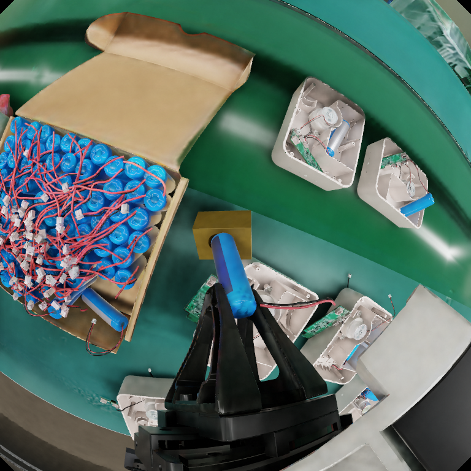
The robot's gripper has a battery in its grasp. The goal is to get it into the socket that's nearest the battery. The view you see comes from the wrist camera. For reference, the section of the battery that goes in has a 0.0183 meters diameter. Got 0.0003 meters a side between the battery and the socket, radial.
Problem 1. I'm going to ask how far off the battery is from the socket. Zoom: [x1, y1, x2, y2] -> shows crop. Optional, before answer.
[170, 220, 290, 340]
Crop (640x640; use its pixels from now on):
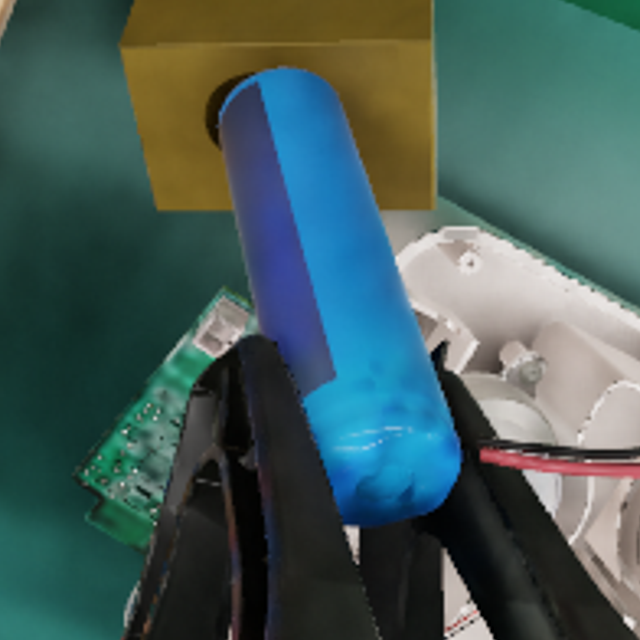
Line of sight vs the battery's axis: 37.9°
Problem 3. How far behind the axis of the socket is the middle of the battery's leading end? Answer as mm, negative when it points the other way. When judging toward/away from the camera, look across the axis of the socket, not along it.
-4.1
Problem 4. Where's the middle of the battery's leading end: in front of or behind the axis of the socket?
In front
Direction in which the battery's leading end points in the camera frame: [-0.21, -0.57, 0.79]
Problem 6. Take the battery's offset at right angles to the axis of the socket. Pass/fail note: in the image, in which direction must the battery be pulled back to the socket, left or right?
Left
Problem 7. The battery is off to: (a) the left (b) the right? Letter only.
b
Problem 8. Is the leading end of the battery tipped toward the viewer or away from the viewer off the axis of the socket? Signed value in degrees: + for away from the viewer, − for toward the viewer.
5.6
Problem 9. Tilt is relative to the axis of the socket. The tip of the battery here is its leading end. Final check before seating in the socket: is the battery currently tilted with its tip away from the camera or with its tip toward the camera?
It is tilted with its tip 5.6° away from the camera.
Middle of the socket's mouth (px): (267, 122)
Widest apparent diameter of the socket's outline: 127 px
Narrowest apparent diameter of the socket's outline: 95 px
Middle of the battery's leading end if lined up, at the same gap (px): (264, 135)
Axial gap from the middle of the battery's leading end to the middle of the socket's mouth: 2.9 mm
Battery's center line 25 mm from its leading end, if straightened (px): (259, 241)
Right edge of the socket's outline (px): (330, 133)
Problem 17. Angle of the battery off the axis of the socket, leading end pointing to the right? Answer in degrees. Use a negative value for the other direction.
-15.0
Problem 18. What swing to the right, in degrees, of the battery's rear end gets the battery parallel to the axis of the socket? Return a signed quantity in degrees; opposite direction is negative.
-15.0
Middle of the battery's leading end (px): (279, 116)
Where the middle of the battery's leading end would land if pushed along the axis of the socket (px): (281, 103)
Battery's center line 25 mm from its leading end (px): (311, 232)
